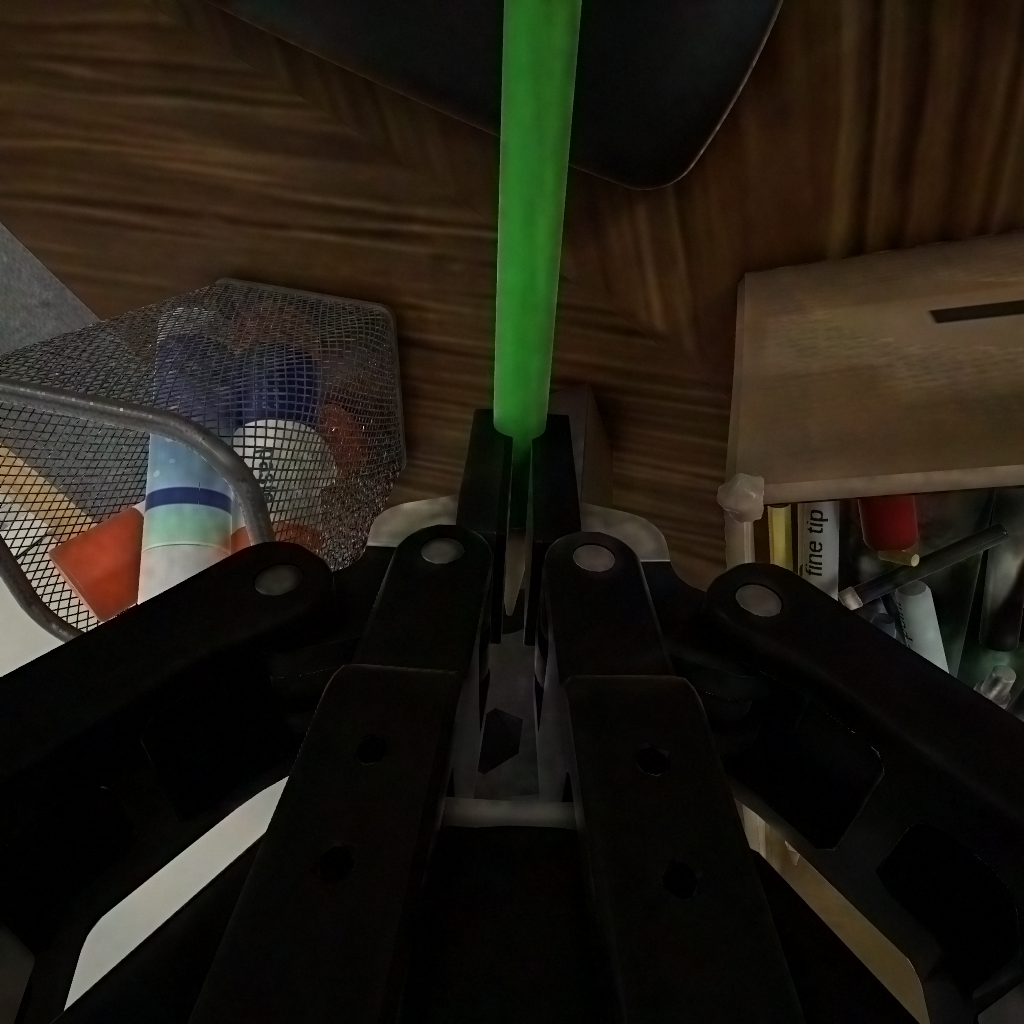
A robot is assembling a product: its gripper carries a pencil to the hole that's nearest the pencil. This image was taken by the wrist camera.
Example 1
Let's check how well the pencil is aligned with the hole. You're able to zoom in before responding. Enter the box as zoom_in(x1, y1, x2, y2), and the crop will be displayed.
zoom_in(390, 490, 590, 690)
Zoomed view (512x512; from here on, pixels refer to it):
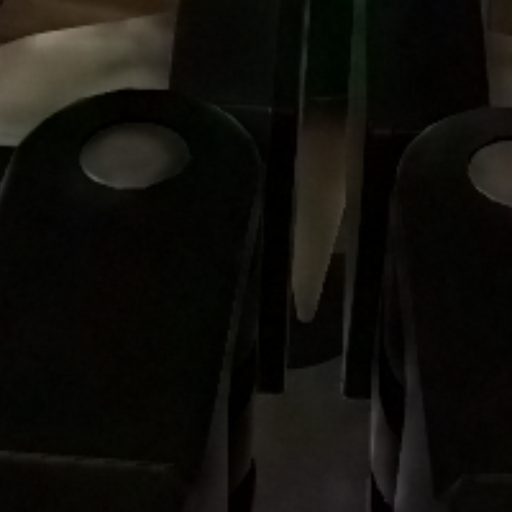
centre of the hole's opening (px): (314,309)
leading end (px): (305,316)
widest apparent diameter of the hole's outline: 159 px
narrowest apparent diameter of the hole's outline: 101 px
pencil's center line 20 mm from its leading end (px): (316,120)
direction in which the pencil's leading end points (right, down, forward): [-0.04, 0.82, 0.57]
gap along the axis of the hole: 3 mm
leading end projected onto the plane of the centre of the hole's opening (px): (318,341)
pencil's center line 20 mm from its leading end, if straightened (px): (210,132)
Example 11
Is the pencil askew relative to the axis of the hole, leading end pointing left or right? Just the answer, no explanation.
left
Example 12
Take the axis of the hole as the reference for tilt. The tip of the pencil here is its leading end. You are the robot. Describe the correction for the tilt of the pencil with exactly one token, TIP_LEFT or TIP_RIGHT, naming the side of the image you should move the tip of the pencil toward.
TIP_RIGHT
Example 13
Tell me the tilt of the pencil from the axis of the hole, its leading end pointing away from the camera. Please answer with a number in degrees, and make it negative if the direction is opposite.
8
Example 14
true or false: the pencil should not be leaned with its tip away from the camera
true
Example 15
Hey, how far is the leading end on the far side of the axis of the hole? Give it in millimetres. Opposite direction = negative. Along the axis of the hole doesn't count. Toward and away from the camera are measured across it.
-4
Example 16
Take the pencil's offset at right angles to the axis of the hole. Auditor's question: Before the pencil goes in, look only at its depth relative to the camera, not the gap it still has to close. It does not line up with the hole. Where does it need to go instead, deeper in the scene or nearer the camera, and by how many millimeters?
Deeper in the scene, 4 mm
